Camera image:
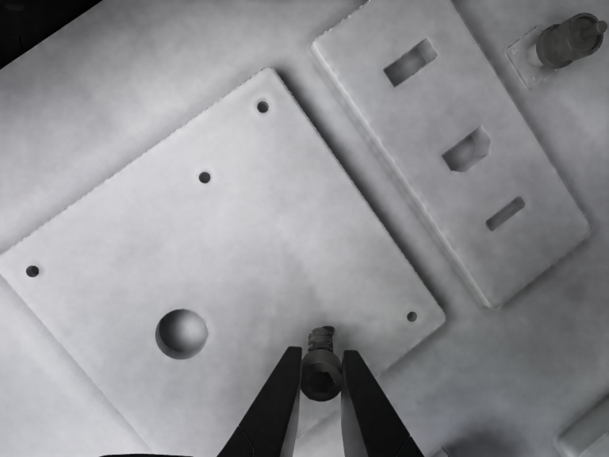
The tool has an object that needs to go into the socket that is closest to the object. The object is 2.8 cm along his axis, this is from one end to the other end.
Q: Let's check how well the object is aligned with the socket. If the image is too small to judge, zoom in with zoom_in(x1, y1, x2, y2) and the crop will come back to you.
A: zoom_in(270, 300, 370, 400)
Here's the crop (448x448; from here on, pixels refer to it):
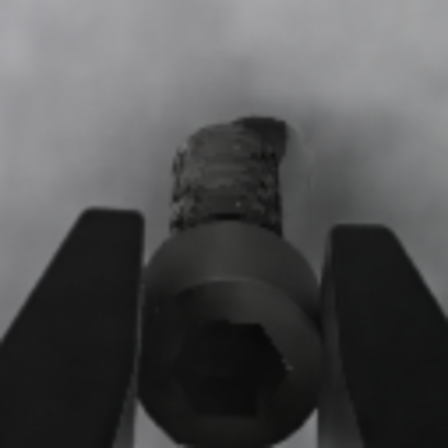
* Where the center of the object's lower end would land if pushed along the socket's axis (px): [216, 154]
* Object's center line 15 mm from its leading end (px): [227, 266]
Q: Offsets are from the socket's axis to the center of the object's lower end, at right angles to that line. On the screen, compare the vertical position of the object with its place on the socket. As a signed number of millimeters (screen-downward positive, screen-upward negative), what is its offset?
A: -1.6 mm
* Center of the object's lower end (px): [224, 168]
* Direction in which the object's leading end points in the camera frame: [0.02, -0.23, 0.97]
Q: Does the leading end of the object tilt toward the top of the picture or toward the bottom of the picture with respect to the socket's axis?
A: Up
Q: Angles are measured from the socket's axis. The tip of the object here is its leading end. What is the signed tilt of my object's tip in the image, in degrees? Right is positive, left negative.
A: 10°
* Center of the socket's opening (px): [256, 172]
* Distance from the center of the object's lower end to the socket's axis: 3.6 mm
